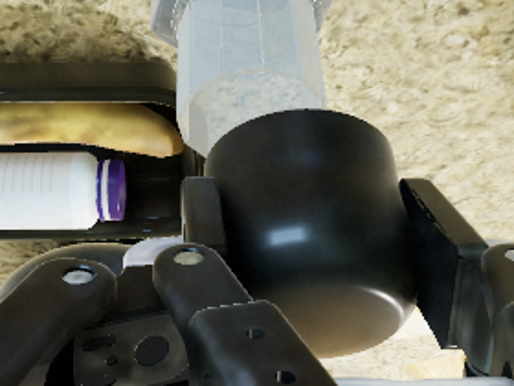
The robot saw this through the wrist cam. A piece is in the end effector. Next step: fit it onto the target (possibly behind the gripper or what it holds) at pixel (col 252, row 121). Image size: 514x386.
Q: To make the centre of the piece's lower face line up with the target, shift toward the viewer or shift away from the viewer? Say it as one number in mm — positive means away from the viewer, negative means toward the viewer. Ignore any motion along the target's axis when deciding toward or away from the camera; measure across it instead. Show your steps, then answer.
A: Leading end at [297, 171], target at [252, 121]
Gap along the axis ≈ 18.9 mm
Pushed straight on, it lands at [291, 113]
Its miss has a component of 5.3 px toward the viewer
Scale that way ≈ 2.44 px/mm
Offset = 5.3 / 2.44 = 2.2 mm
Final answer: 2.2
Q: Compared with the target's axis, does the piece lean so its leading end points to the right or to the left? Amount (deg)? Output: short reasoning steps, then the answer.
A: Leading end at [297, 171]
30 mm back along its center line: [307, 279]
If it were straight, that would be at [309, 280]
The difference has a component of 1.4 px to the left
At about 4.58 px/mm, that's 1.4 / 4.58 = 0.3 mm
Its tail end leans asin(0.3 / 30) = 1° that way, so its leading end points to the right
Final answer: right, 1°
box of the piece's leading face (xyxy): [204, 108, 394, 221]
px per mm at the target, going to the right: 3.8
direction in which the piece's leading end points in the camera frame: [0.04, -0.79, 0.61]
